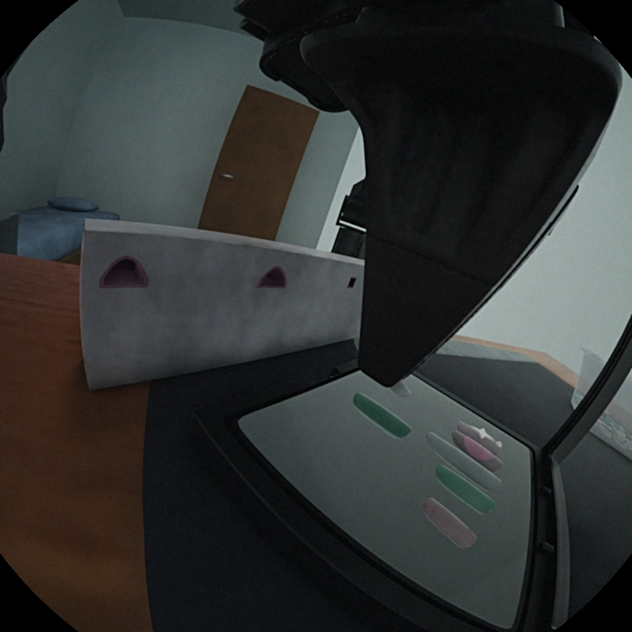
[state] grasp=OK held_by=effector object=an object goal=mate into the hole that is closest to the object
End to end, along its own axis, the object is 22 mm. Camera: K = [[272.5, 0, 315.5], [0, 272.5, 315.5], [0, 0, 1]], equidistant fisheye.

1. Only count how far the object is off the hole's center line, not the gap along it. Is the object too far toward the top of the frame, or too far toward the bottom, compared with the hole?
Too far toward the bottom
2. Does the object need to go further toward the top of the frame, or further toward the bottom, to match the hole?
Further toward the top
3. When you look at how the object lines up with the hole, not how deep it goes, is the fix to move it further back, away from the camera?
No
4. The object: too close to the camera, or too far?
Too far
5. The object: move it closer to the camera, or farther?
Closer
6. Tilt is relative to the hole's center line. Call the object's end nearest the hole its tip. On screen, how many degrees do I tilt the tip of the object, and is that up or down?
15°, down
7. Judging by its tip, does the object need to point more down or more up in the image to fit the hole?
down
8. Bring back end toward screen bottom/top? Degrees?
Toward screen top, 15°
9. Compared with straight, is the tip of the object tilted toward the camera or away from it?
The tip is tilted 5° toward the camera.
